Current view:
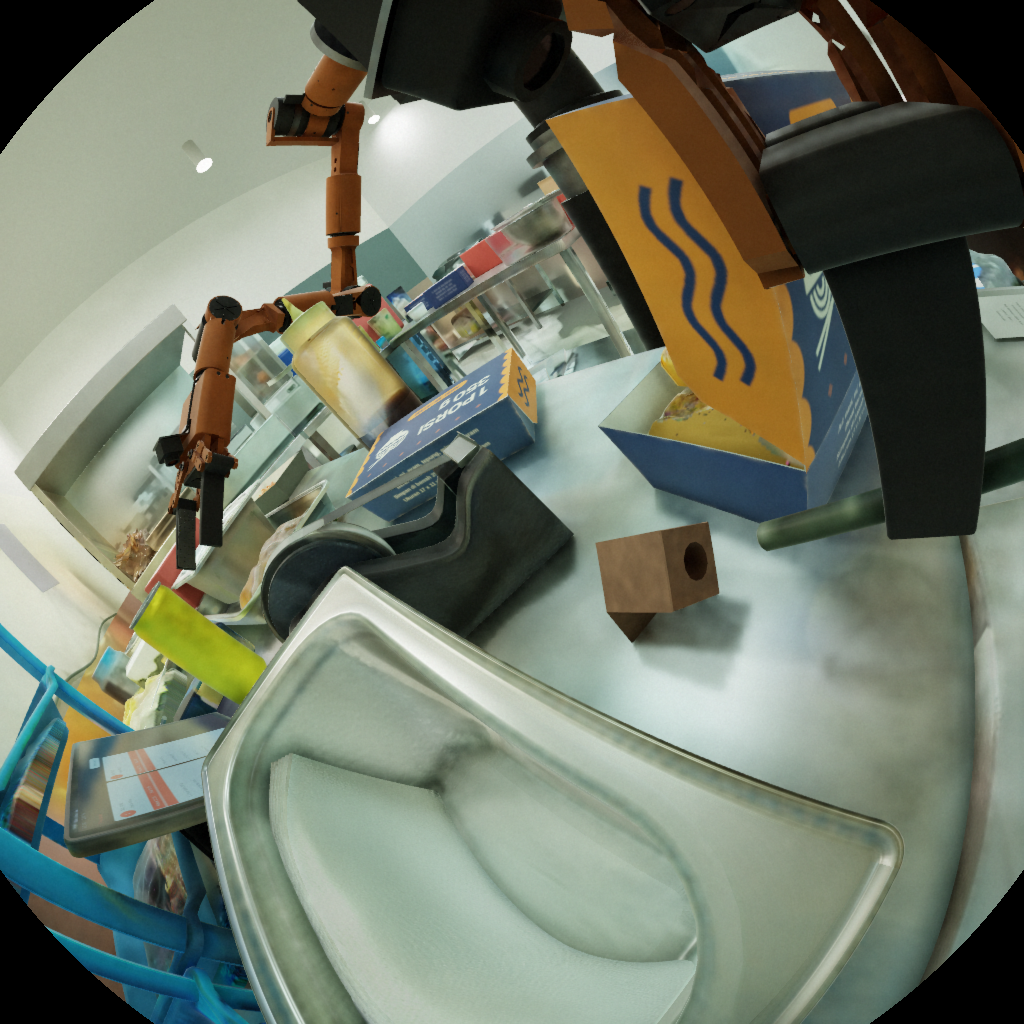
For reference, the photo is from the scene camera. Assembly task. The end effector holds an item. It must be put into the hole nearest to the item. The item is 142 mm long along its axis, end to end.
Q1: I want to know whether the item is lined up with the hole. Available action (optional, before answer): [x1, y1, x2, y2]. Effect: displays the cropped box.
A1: [610, 370, 930, 690]
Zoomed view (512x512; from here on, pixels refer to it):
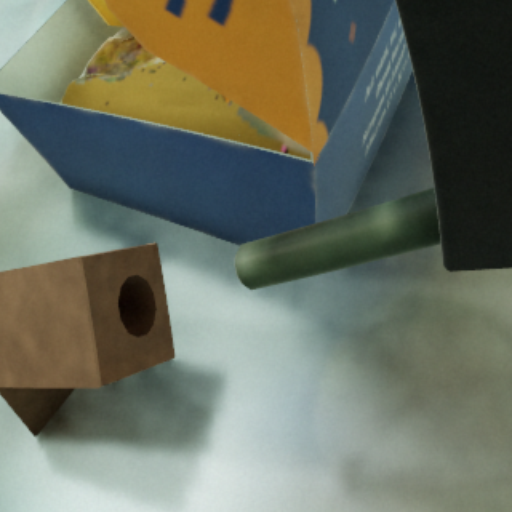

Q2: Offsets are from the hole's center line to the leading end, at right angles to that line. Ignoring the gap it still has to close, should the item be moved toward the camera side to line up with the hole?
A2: No

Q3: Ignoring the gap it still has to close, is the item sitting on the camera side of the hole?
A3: Yes

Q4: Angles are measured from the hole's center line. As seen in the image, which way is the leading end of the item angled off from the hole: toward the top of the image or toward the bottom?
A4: bottom
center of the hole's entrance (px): (137, 306)
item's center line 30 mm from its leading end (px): (398, 226)
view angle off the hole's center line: 52.5 degrees
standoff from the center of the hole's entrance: 2.96 cm
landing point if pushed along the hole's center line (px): (118, 287)
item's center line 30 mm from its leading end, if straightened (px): (402, 238)
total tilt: 4.1 degrees
